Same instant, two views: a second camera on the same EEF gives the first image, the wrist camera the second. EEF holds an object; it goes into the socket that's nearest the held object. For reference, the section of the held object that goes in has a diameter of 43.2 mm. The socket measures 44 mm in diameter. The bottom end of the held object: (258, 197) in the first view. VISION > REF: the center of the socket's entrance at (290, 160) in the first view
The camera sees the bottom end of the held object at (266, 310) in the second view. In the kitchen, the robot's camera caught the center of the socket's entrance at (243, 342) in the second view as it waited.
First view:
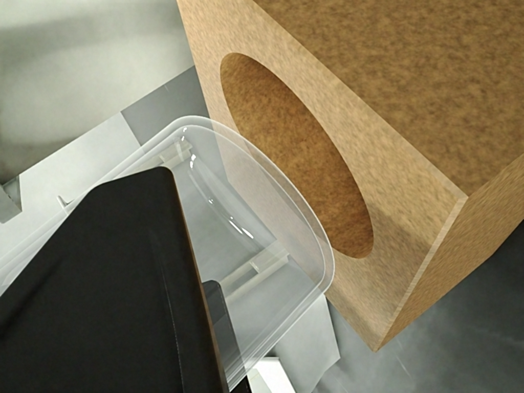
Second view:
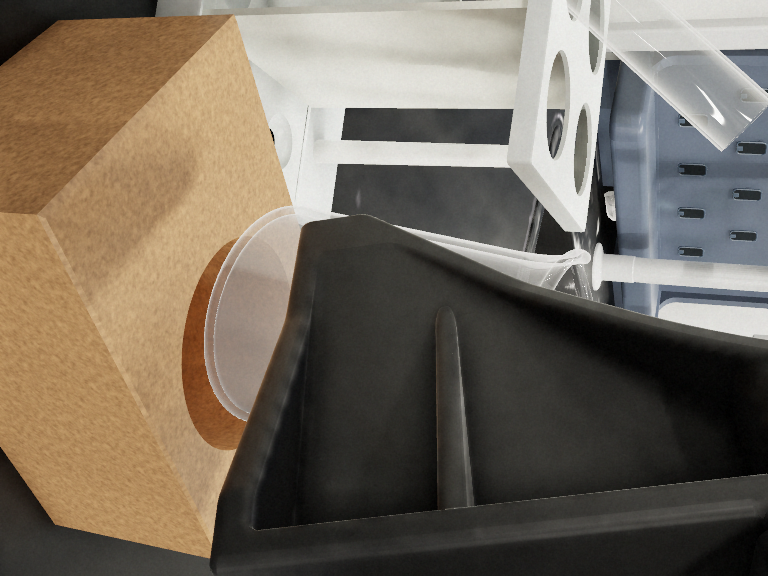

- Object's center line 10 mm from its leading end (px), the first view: (221, 231)
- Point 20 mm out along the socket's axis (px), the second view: (331, 353)
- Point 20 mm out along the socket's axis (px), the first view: (200, 223)

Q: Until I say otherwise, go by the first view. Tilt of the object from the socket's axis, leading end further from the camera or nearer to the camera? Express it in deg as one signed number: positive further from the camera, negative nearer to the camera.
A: 6

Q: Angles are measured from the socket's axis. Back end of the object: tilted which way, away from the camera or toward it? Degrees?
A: Toward the camera, 6°
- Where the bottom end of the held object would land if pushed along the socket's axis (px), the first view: (286, 177)

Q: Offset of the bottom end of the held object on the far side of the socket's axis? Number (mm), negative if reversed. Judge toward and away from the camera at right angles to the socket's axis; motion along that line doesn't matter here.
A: 8

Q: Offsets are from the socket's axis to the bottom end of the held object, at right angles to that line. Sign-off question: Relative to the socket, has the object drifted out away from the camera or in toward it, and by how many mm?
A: Out away from the camera, 8 mm
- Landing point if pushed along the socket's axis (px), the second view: (234, 307)
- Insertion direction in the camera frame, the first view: [0.80, -0.57, 0.22]

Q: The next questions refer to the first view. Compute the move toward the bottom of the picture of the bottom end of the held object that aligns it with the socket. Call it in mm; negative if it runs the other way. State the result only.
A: -2

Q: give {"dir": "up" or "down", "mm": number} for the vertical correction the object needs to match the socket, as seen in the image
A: {"dir": "up", "mm": 2}

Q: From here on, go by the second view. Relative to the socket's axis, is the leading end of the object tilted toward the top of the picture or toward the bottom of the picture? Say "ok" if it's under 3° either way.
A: Up

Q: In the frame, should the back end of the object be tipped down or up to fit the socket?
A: up

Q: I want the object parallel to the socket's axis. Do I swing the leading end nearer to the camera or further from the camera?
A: Nearer

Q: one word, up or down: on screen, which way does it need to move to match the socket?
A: down

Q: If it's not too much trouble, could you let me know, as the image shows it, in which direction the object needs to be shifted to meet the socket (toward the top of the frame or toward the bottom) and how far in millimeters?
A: Toward the bottom of the frame, 7 mm
